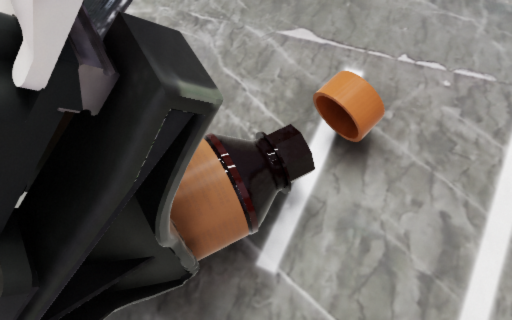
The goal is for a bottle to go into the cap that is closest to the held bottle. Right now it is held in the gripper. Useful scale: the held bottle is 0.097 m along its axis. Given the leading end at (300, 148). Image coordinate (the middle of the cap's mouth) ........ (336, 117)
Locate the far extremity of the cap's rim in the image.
(329, 124)

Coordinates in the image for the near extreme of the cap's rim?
(344, 109)

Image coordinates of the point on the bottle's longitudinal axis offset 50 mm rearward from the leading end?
(192, 201)

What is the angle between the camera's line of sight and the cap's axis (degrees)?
69°

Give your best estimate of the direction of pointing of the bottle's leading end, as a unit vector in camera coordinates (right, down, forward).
[0.88, -0.42, 0.22]

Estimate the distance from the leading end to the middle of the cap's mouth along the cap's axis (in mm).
21.7 mm

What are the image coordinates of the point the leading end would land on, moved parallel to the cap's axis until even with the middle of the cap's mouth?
(336, 115)

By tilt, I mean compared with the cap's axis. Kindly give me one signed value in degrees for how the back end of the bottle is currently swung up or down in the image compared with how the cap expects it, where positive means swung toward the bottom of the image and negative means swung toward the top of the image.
-17°

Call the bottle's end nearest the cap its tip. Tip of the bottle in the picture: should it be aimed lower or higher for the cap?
higher

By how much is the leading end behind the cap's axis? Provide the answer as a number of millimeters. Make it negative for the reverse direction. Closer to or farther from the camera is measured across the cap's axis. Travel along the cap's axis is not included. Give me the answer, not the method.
-1.5

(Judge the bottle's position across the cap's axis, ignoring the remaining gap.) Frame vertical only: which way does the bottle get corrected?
Toward the bottom

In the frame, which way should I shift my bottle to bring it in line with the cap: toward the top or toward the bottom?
bottom

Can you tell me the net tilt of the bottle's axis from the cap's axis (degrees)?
17°
